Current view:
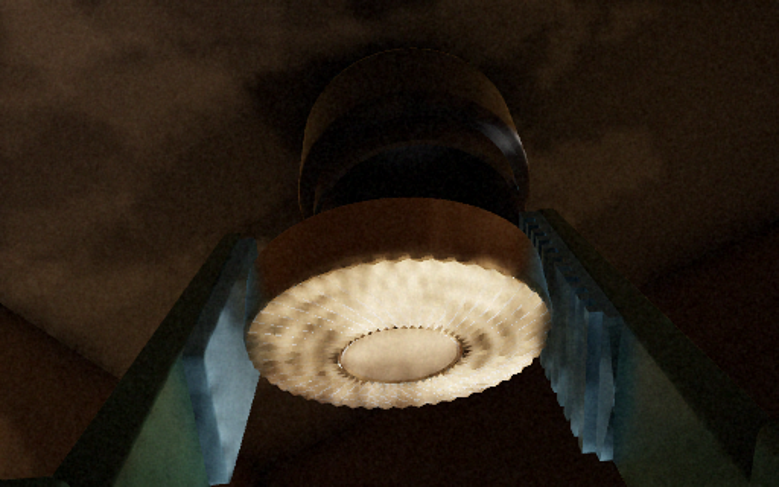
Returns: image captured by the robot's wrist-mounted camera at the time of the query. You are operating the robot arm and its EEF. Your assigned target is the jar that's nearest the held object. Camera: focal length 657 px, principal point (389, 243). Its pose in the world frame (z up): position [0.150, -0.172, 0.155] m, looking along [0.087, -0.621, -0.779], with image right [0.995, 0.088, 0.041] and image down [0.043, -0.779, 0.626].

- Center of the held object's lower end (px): (395, 291)
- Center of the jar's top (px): (419, 232)
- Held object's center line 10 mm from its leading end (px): (399, 338)
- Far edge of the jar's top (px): (425, 309)
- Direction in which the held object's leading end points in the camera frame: [-0.06, -0.80, 0.60]
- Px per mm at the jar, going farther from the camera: 3.6
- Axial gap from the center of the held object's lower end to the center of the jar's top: 22 mm
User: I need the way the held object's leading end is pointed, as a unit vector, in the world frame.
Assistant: [-0.05, 0.25, -0.97]
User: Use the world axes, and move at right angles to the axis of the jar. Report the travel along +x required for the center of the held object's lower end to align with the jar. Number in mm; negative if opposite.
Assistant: 7
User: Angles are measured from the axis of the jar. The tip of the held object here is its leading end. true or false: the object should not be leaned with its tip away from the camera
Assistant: false
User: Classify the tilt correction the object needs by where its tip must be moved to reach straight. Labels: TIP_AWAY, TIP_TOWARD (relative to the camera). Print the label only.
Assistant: TIP_AWAY
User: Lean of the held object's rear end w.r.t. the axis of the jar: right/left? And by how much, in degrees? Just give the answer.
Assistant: 0 degrees
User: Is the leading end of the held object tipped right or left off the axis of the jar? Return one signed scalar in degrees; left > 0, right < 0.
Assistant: 0
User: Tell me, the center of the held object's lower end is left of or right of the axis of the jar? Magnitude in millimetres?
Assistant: 6 mm left
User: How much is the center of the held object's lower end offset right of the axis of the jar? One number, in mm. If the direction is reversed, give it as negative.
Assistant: -6
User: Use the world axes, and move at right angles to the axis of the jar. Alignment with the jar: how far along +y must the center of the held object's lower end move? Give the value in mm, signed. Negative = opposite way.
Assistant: -3
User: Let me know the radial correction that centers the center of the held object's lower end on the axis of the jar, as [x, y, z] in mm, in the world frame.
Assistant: [6.6, -3.1, 0.0]
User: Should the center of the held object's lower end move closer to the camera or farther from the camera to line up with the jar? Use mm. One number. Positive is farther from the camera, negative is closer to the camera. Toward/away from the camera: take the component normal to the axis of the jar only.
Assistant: 4
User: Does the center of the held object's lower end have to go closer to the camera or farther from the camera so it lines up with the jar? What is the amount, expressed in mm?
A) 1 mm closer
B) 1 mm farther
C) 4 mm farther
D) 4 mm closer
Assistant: C
